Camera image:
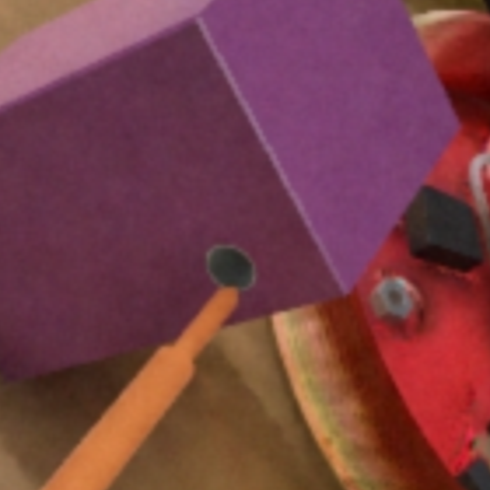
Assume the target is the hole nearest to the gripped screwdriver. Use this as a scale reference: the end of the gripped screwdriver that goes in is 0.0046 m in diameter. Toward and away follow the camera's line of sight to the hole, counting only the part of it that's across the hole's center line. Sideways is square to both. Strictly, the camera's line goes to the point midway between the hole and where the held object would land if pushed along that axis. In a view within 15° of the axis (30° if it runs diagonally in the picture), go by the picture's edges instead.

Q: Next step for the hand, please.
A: Swing the gripped screwdriver's rear end 2.8° farther from the camera, pivoting on its leading end. Shift the gripped screwdriver 1.7 mm left. Then push it straight in.
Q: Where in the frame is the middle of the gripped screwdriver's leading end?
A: (234, 289)
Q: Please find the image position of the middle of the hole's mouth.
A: (230, 268)
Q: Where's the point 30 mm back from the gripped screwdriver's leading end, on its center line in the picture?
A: (105, 449)
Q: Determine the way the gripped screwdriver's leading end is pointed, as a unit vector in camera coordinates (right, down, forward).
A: [0.46, -0.61, 0.64]
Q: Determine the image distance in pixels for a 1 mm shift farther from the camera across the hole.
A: 6.8
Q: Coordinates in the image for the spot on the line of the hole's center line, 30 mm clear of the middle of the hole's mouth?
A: (100, 435)
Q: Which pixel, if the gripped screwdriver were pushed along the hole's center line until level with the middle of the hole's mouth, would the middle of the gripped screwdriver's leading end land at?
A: (243, 277)
